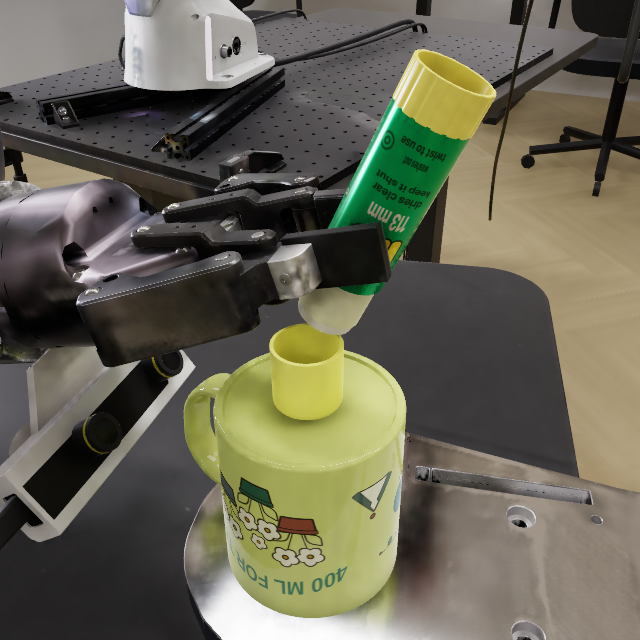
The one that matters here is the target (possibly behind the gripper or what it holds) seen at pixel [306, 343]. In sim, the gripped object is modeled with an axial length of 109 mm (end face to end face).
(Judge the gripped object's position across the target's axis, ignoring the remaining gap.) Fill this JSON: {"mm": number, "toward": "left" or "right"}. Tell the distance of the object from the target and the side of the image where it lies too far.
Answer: {"mm": 8, "toward": "right"}
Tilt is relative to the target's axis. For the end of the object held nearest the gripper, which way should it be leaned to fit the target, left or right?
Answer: left
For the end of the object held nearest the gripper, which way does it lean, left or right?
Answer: right
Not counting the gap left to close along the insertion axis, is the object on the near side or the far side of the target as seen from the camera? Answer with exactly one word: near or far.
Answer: far
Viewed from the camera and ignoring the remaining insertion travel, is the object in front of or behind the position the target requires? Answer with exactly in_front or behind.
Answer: behind
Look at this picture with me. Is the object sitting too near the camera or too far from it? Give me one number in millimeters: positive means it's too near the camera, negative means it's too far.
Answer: -10 mm
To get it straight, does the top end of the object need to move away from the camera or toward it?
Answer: Away
